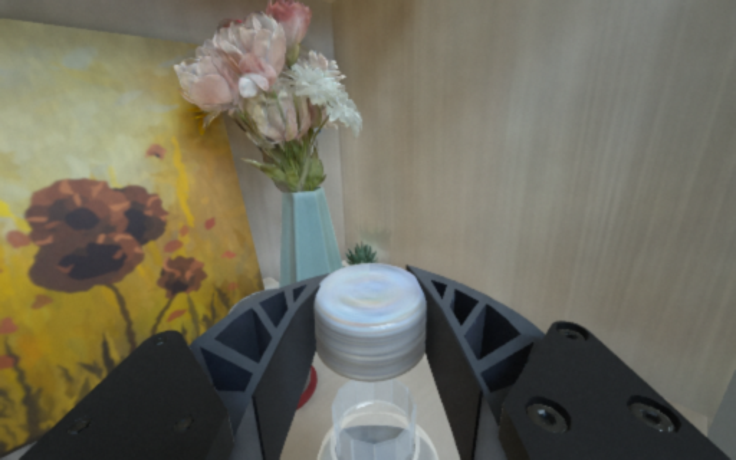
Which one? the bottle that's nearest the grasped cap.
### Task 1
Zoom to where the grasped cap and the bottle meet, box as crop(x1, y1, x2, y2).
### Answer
crop(230, 210, 480, 460)
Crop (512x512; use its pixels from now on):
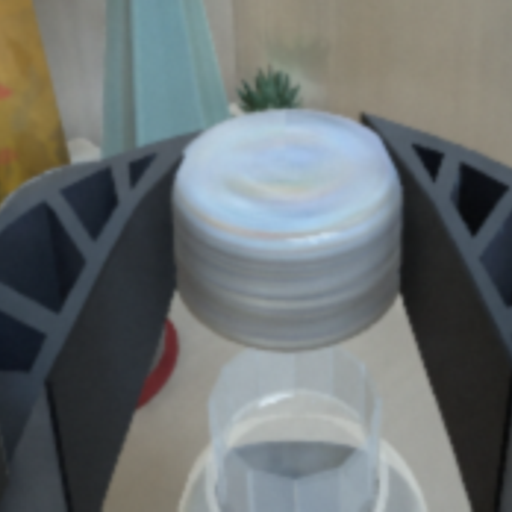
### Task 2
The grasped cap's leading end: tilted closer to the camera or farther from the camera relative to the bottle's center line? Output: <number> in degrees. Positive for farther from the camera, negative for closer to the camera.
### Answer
4
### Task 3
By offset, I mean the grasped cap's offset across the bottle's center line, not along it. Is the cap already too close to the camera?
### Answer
Yes
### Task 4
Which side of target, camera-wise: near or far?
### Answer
Near.
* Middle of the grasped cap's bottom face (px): (288, 258)
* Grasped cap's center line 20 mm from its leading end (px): (286, 165)
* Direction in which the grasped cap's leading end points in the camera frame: [0.02, 0.92, 0.39]
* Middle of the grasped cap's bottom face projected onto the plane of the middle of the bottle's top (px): (294, 411)
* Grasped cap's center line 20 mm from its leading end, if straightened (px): (285, 160)
